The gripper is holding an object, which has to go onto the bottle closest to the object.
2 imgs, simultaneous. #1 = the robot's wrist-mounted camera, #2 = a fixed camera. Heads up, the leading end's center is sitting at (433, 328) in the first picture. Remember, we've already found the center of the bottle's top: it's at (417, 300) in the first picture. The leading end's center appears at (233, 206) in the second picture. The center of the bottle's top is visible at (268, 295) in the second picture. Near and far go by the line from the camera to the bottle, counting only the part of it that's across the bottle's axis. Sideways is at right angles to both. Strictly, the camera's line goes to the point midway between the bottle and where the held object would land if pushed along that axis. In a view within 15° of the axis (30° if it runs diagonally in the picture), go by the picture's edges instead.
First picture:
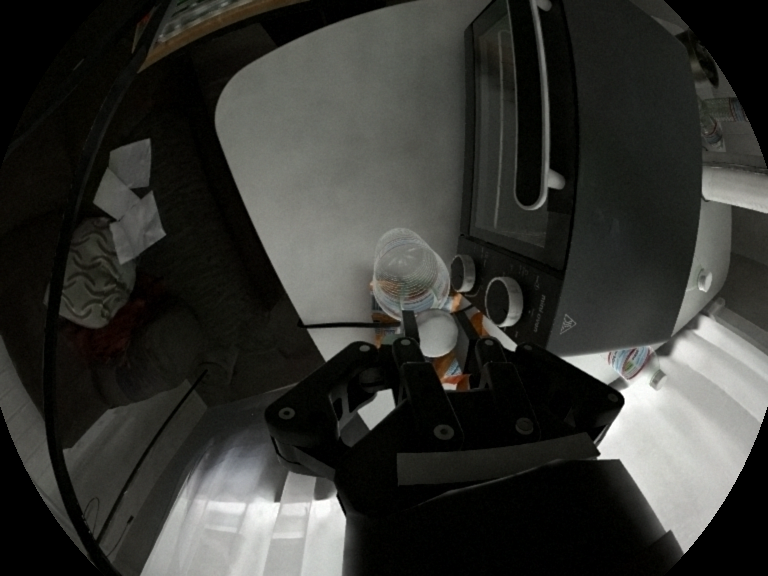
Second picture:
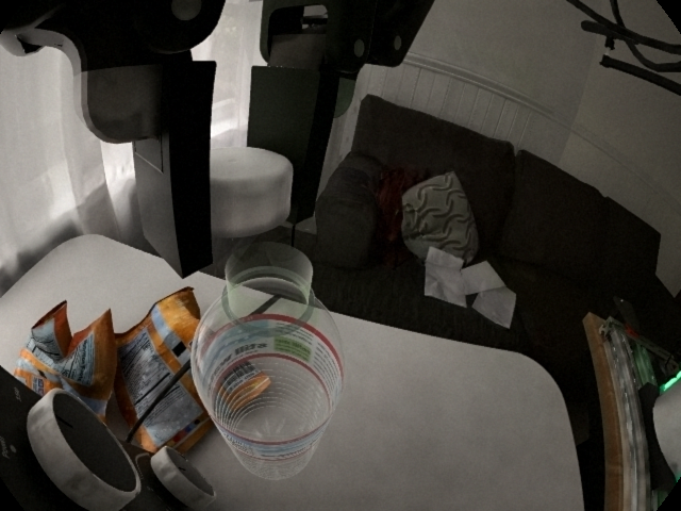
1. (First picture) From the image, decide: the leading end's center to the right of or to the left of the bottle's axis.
Right
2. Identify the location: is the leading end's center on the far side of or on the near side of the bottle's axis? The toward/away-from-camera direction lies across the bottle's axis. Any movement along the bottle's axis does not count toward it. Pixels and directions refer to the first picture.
Far side
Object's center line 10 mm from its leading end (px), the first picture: (435, 337)
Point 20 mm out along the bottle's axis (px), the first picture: (422, 312)
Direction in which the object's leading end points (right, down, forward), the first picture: [0.00, -0.34, 0.94]
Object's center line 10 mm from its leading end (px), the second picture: (233, 165)
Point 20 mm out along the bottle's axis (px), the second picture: (269, 239)
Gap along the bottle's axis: 28.6 mm
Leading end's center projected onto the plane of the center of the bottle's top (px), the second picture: (238, 293)
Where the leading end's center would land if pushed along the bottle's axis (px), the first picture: (425, 309)
